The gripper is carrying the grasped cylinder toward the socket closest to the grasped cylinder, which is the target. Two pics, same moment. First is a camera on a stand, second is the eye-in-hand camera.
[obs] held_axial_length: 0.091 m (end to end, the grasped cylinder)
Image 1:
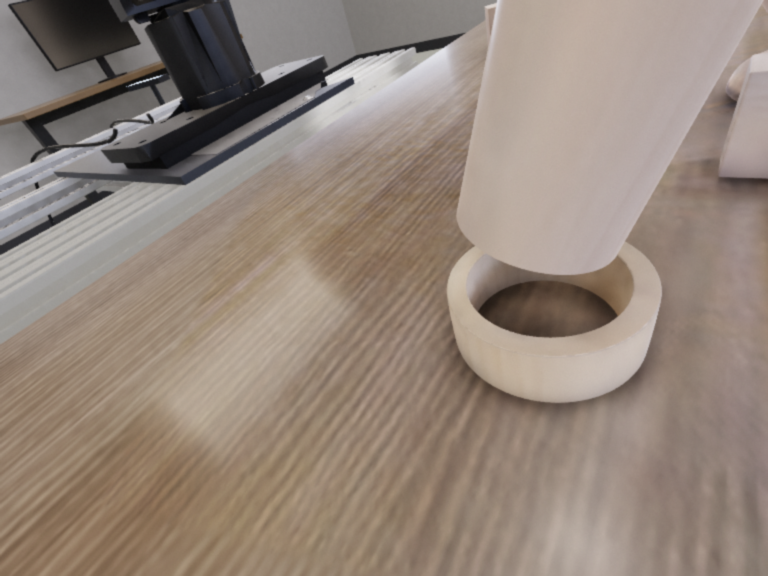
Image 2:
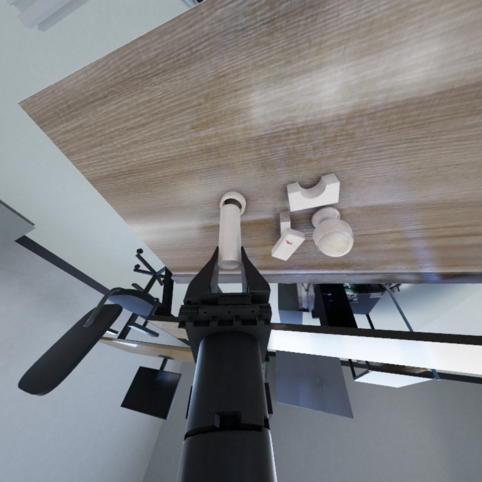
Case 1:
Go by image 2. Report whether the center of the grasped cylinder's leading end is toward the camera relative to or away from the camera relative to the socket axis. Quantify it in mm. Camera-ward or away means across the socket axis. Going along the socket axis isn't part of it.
toward, 1.7 mm
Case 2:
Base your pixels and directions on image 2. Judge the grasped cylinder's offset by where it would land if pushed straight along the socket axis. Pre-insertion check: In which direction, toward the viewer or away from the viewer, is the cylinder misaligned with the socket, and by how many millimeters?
Toward the viewer, 1.7 mm
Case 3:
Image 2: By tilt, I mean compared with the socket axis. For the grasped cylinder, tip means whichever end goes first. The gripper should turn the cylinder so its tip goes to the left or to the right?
So the tip goes to the right.
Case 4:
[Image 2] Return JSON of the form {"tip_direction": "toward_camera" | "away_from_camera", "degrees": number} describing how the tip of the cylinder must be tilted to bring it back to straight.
{"tip_direction": "away_from_camera", "degrees": 10}
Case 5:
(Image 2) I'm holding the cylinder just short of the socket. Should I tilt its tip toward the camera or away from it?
Away from the camera.
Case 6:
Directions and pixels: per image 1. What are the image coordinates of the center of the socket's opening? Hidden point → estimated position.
(543, 278)
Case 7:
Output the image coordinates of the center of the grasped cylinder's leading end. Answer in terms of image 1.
(534, 224)
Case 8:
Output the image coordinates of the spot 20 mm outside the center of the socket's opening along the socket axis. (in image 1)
(544, 194)
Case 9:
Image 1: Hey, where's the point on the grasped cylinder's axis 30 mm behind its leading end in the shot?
(599, 43)
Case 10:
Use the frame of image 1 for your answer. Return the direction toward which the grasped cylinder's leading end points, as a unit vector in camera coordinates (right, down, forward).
[-0.04, 0.73, 0.68]
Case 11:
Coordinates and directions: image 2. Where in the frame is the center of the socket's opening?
(232, 207)
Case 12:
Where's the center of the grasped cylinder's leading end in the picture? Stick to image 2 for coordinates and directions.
(230, 211)
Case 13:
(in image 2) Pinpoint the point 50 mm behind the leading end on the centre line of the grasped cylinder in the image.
(230, 237)
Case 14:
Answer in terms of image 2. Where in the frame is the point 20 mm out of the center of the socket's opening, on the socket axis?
(229, 214)
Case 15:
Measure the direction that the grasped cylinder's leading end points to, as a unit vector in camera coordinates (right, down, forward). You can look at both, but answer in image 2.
[-0.03, -0.85, 0.52]
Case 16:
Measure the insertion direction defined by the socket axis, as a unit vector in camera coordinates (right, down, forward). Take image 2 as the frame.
[0.15, -0.70, 0.70]
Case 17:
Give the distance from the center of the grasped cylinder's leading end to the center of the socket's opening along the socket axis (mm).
13.4 mm
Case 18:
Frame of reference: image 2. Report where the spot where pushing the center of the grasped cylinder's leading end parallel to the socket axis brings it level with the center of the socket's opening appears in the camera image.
(231, 206)
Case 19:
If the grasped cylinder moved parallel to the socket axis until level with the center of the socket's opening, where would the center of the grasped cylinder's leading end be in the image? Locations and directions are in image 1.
(535, 276)
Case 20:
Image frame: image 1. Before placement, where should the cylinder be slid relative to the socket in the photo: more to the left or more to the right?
It should be slid more to the right.
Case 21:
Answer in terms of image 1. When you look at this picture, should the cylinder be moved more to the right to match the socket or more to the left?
right
